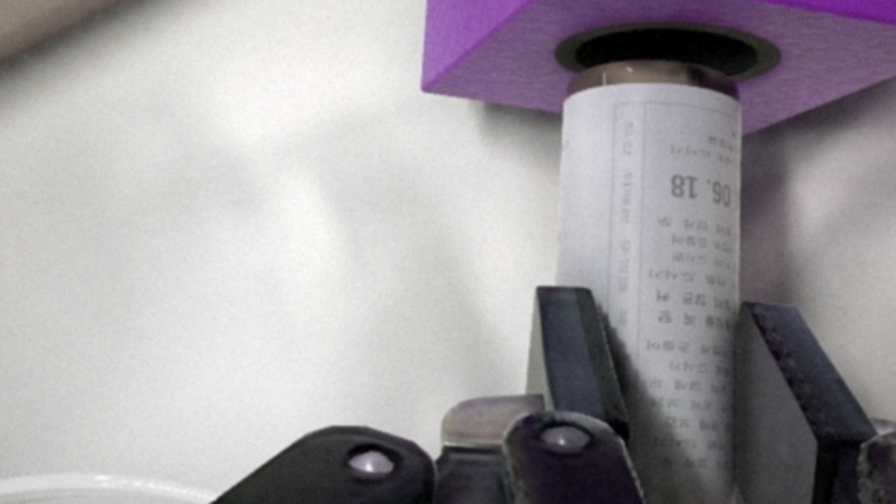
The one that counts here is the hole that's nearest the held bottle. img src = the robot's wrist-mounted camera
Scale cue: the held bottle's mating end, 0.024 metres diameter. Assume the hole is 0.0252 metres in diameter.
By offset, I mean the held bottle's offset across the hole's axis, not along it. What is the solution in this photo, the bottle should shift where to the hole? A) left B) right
B

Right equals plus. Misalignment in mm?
-2 mm

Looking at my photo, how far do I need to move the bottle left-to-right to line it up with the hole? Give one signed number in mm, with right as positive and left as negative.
+2 mm
